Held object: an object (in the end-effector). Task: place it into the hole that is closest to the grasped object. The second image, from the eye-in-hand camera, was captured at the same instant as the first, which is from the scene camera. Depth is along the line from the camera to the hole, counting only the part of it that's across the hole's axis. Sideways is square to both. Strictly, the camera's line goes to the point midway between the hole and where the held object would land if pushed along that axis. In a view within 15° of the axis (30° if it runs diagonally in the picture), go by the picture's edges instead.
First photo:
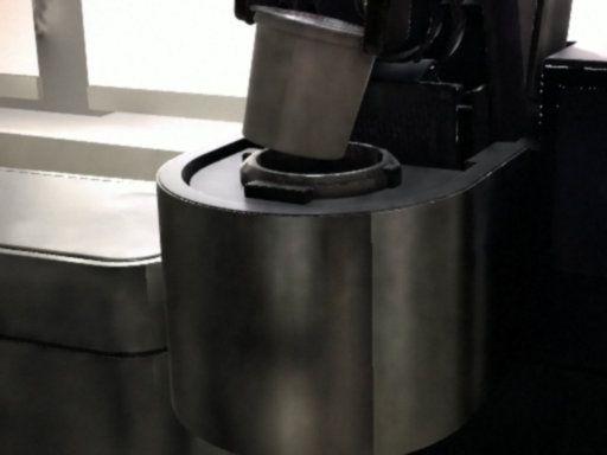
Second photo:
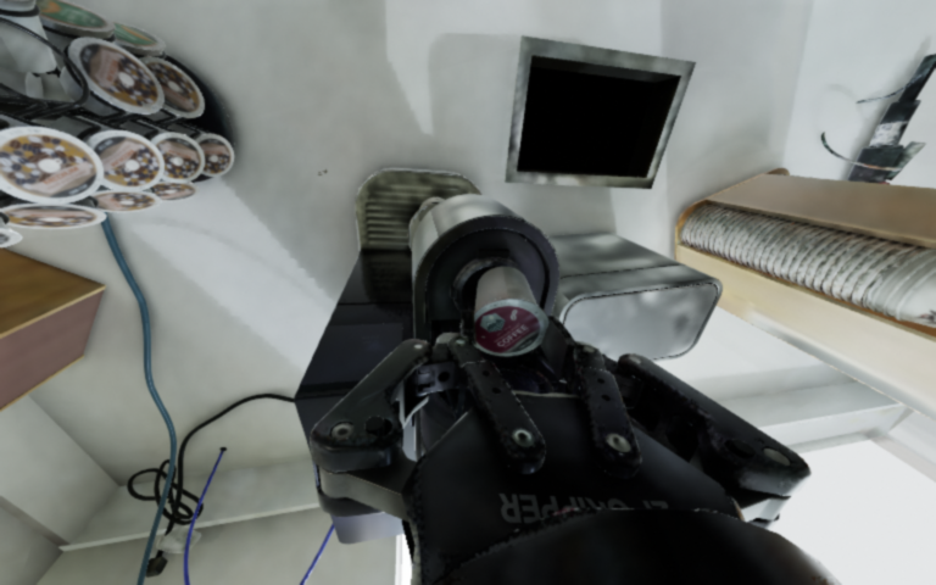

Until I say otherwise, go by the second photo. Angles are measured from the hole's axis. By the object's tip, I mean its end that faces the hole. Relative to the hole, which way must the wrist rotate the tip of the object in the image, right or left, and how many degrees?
Left, 14 degrees
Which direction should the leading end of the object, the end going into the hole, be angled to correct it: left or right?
left
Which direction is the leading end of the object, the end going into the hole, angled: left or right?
right
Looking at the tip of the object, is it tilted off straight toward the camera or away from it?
Toward
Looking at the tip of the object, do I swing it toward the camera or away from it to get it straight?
Away
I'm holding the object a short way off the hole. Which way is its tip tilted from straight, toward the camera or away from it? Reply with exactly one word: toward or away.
toward
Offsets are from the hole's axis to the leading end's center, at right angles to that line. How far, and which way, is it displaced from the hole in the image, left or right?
10 mm right
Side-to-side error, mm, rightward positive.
10 mm
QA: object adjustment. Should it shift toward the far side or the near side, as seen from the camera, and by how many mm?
Far side, 4 mm
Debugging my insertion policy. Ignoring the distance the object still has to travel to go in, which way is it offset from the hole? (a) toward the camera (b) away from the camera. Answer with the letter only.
a
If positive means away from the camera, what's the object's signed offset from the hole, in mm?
-4 mm
